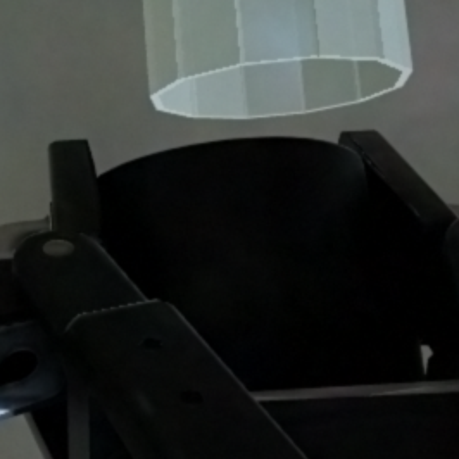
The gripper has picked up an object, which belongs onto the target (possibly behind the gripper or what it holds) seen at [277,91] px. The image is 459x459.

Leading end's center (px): [219, 181]
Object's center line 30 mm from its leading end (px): [244, 361]
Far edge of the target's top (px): [275, 117]
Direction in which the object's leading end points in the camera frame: [-0.08, -0.95, 0.32]
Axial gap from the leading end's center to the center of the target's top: 13 mm
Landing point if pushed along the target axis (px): [213, 108]

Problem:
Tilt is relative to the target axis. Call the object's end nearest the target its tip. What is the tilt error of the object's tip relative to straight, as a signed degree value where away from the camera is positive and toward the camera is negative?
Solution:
+8°

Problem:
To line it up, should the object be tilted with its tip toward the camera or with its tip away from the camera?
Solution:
Tilt it 8° with its tip toward the camera.

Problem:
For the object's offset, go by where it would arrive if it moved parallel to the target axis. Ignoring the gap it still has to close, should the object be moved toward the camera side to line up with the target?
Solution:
Yes

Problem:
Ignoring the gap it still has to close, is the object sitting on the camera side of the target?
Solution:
No

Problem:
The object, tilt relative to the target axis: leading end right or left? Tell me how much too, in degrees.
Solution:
Left, 3°

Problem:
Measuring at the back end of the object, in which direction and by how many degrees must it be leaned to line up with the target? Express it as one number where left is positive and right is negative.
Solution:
+3°
